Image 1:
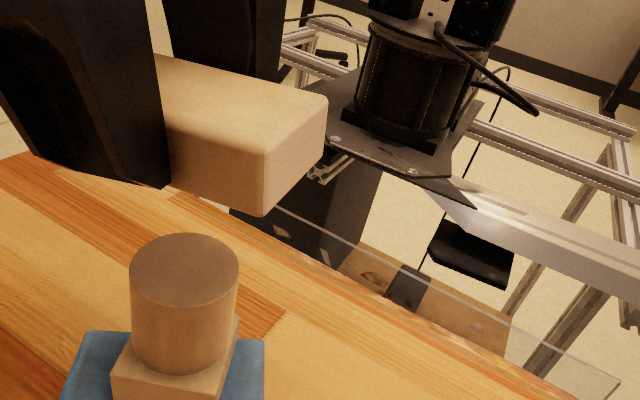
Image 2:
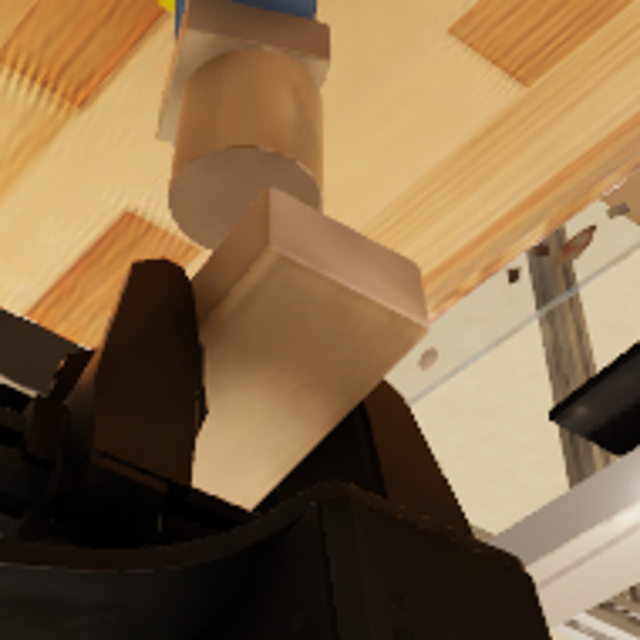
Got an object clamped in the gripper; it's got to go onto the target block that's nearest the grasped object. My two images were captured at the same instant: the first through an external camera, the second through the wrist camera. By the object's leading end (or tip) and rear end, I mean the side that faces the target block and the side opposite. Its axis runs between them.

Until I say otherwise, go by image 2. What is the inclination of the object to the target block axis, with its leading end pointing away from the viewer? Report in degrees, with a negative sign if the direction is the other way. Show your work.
If it were straight, the object would be seen about 51° from end-on
It's seen about 44° from end-on
Its rear end leans 51 - 44 = 7° toward the viewer, so its leading end points away from the viewer
=> 7
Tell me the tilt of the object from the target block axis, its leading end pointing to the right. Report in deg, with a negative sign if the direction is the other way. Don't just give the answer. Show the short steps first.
Leading end at (238, 345)
10 mm back along its center line: (236, 390)
If it were straight, that would be at (235, 395)
The difference has a component of 0.9 px to the right
At about 6.4 px/mm, that's 0.9 / 6.4 = 0.1 mm
Its rear end leans asin(0.1 / 10) = 1° that way, so its leading end points to the left
=> -1
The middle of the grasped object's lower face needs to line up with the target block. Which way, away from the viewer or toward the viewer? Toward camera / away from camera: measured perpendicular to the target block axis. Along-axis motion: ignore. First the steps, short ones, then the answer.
Image 2: leading end at (238, 345), target block at (245, 205)
Image 1: leading end at (176, 148), target block at (186, 265)
Let g be the gap along the axis, d the offset away from image 2's camera, and s the offset to the right in image 2
s ≈ 0.0 mm
In image 2 it looks 22.8 mm out along the axis: 0.7 g + 0.72 d = 22.8
In image 1 it looks -3.8 mm across the axis (right is positive): 1.0 d + 0.08 s = -3.8
Solving: g = 36.5 mm, d = -3.8 mm
=> Away
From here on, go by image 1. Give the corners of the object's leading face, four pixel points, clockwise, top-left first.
(21, 137), (118, 97), (324, 158), (262, 223)
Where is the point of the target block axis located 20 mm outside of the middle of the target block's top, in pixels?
(189, 207)
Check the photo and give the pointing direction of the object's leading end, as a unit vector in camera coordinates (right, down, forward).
[-0.09, 0.82, 0.56]
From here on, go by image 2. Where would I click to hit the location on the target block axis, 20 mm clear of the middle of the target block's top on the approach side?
(241, 285)
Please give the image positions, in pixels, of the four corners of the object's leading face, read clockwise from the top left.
(267, 179), (424, 262), (214, 482), (70, 420)
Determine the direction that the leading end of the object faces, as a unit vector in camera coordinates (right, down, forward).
[0.00, -0.58, 0.81]
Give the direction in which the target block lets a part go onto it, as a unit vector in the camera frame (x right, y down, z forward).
[0.02, -0.68, 0.74]
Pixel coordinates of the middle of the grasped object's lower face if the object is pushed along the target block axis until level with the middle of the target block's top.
(246, 191)
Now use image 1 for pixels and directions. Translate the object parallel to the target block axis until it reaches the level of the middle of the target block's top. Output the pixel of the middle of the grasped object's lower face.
(172, 264)
